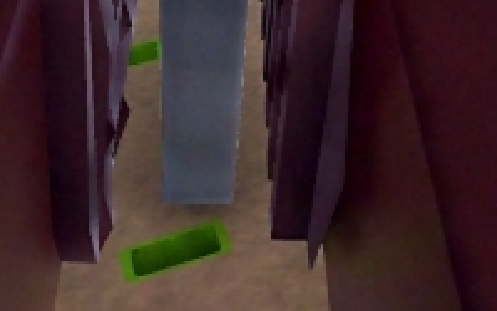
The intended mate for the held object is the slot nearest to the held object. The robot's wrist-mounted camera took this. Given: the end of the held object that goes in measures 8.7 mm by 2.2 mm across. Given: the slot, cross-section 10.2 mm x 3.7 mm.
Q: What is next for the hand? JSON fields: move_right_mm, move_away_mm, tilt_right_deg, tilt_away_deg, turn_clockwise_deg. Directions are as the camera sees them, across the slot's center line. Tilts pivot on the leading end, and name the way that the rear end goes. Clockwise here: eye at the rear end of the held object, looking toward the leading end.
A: {"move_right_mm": -3.7, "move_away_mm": -5.5, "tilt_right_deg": -8, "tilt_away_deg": 3, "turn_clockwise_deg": -15}

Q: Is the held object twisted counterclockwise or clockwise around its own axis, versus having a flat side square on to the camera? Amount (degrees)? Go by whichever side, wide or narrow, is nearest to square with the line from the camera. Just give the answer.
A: 2 deg counterclockwise

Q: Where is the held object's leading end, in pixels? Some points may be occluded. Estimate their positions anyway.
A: [197, 196]

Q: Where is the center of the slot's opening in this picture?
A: [175, 250]

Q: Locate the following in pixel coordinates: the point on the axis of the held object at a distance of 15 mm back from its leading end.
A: [201, 107]

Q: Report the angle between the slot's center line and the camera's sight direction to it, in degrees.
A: 37

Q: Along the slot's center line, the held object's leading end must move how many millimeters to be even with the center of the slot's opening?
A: 1.5 mm

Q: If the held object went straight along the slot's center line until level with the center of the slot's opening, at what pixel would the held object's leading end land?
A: [198, 204]
